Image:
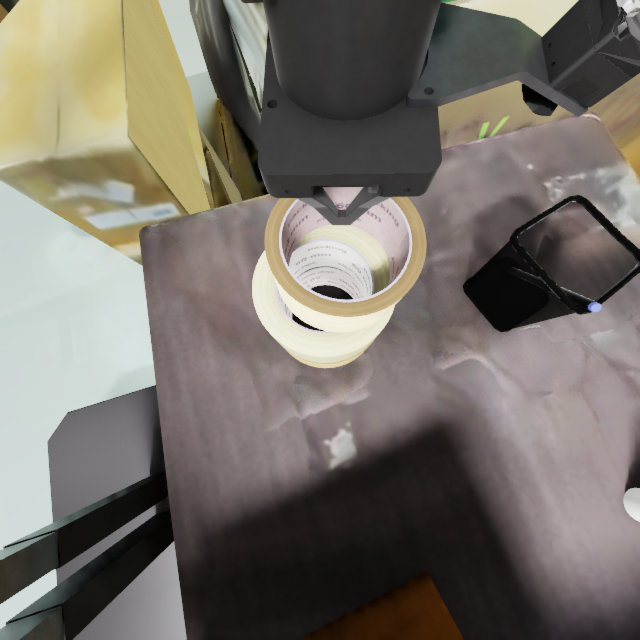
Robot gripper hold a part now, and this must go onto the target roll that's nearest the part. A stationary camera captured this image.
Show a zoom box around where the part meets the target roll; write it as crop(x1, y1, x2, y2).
crop(160, 90, 490, 420)
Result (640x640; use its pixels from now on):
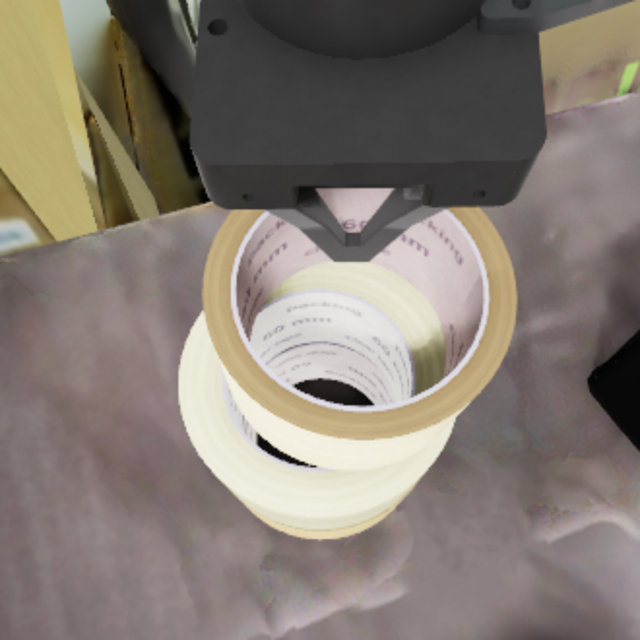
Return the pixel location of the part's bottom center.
[348, 348]
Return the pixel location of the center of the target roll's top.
[318, 376]
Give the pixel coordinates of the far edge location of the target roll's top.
[323, 250]
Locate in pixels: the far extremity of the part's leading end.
[350, 238]
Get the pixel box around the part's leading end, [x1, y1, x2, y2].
[224, 238, 471, 470]
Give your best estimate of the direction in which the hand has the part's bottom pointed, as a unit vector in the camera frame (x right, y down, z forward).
[-0.01, 0.23, 0.97]
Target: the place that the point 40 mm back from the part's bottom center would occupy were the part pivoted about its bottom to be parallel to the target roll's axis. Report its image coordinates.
[352, 296]
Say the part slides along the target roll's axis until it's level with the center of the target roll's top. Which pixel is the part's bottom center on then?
[347, 356]
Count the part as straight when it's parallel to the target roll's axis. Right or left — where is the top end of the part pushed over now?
It is pushed over to the right.
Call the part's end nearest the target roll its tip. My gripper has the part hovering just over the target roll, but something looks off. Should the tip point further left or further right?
Further right.
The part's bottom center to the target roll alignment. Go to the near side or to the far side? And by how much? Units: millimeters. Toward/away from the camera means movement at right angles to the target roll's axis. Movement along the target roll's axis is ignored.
Near side, 9 mm
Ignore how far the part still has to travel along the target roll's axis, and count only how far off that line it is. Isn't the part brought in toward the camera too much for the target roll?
No
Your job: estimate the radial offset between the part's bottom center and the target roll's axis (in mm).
14 mm
